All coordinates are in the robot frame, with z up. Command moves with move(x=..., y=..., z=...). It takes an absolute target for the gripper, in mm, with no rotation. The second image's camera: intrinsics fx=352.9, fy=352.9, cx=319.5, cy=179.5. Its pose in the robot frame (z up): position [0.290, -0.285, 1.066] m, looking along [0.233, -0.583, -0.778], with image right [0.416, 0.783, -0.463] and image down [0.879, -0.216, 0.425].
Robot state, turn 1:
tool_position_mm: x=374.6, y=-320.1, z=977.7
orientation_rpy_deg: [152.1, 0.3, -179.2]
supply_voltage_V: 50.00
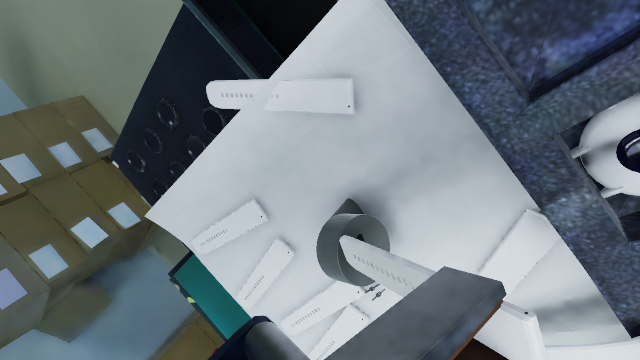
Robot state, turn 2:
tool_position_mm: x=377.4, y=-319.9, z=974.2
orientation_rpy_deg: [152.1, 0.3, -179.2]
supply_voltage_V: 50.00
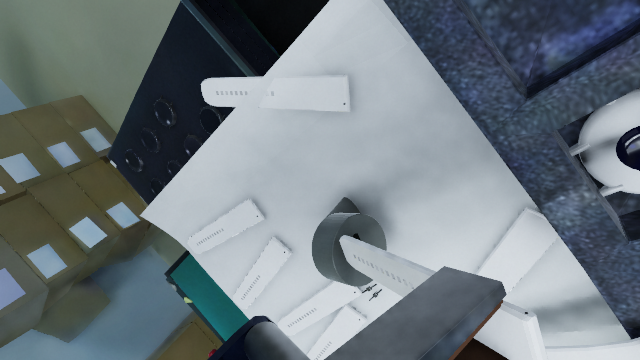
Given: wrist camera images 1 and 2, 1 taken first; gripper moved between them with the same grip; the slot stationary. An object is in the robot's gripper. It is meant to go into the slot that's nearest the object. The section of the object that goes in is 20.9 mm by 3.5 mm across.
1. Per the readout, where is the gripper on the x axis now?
377.4 mm
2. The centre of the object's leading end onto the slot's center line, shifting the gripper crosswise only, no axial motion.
move(x=386.5, y=-315.9, z=963.5)
